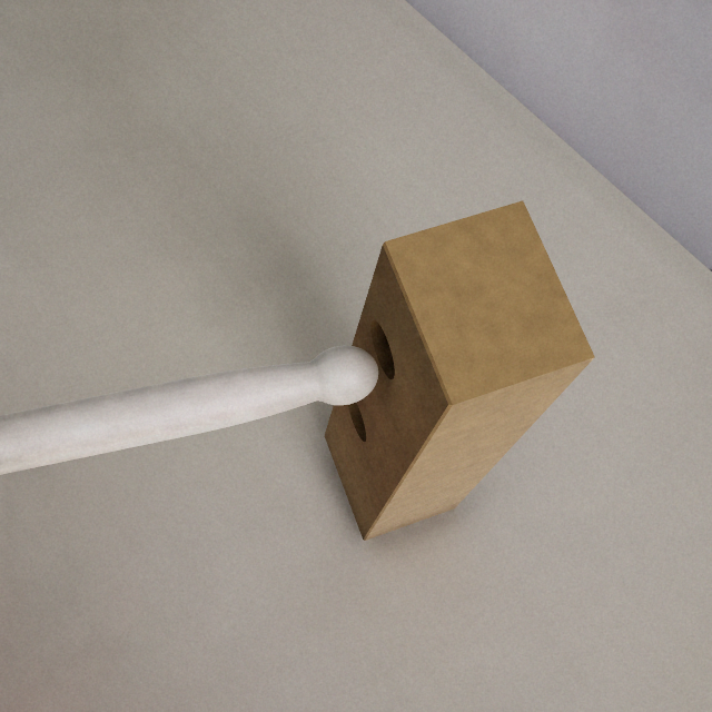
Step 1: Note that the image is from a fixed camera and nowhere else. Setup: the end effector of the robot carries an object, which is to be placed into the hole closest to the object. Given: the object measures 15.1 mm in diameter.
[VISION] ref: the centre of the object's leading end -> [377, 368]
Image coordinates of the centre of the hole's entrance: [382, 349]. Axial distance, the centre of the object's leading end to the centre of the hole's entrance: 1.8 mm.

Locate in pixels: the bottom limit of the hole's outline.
[392, 379]
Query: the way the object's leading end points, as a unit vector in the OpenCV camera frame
[0.97, -0.19, 0.15]
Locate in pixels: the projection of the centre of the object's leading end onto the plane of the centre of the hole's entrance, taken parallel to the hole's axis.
[384, 366]
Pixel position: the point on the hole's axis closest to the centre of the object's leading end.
[375, 351]
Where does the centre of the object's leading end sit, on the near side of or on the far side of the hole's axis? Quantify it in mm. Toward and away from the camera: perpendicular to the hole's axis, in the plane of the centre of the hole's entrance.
3.4 mm to the far side
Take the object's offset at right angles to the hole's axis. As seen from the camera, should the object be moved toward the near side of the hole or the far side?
near
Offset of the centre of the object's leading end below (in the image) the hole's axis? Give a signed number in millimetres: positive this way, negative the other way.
+4.1
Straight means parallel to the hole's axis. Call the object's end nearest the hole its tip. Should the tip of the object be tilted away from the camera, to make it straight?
Yes
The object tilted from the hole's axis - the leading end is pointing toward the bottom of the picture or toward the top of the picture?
Down
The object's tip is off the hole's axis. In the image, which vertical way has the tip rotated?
Down
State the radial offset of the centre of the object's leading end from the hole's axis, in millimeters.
5.4
